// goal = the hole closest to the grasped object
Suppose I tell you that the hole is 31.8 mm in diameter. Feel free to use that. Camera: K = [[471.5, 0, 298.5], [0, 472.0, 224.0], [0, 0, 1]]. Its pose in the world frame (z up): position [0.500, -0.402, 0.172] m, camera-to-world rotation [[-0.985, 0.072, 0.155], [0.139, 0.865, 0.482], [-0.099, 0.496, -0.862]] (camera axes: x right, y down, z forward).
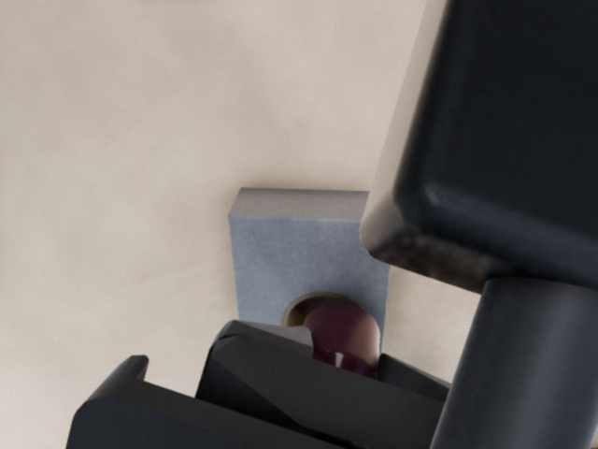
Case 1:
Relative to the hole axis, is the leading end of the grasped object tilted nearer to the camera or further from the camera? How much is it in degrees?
Further, 2°

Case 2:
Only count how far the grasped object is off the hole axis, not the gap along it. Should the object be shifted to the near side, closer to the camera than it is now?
No

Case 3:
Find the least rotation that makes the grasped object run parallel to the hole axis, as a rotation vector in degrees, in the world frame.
[-2, -3, 0]

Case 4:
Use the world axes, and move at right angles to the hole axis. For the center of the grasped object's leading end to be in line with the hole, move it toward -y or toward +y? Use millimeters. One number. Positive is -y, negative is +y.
-2.1

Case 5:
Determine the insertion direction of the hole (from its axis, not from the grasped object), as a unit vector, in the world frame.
[0.00, 0.00, -1.00]

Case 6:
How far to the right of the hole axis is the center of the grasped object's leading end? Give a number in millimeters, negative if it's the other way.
+6.6

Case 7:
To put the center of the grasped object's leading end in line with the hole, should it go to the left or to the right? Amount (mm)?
Left, 6.6 mm

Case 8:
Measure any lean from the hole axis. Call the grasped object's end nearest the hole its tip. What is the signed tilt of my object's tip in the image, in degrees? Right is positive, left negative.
4°

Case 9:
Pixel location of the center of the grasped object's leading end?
(340, 332)

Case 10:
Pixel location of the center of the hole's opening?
(324, 326)

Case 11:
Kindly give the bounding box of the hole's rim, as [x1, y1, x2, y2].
[286, 296, 363, 354]

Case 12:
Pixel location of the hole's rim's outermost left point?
(286, 323)

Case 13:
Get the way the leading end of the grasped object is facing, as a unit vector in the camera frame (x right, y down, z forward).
[0.16, -0.47, 0.87]

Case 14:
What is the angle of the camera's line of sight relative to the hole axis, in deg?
42°

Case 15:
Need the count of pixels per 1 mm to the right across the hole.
2.4

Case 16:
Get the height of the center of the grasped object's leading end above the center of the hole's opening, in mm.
6.1 mm

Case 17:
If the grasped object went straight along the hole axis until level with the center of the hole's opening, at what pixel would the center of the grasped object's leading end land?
(341, 322)
